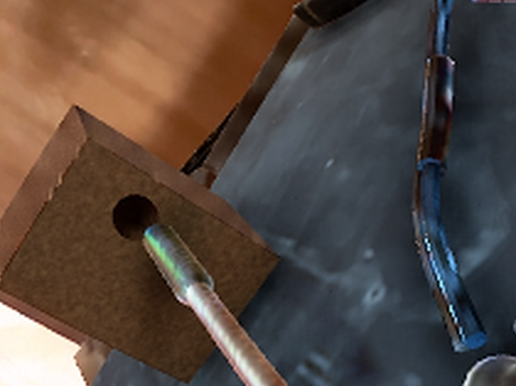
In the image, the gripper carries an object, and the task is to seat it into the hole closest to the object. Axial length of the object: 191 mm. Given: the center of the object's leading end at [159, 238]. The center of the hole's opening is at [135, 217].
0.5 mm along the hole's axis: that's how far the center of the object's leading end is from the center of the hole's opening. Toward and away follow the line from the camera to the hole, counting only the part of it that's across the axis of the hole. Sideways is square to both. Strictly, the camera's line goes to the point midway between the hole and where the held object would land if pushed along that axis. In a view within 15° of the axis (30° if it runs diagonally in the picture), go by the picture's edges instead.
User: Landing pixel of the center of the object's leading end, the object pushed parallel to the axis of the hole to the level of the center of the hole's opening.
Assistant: [159, 237]

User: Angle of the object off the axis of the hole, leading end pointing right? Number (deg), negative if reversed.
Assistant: -3

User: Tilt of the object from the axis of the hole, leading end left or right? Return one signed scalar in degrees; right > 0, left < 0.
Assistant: -3

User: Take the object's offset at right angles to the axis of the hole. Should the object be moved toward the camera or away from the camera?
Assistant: toward the camera

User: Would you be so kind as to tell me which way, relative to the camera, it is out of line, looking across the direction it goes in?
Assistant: Away from the camera

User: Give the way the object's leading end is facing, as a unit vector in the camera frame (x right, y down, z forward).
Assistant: [-0.31, -0.38, 0.87]

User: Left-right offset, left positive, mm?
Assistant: -3.0 mm

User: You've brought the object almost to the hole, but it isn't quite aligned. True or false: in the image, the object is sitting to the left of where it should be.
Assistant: False

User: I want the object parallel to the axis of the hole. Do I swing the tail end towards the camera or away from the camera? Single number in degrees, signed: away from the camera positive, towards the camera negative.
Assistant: -3

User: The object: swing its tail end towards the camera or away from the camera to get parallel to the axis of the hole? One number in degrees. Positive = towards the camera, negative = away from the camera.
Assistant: 3
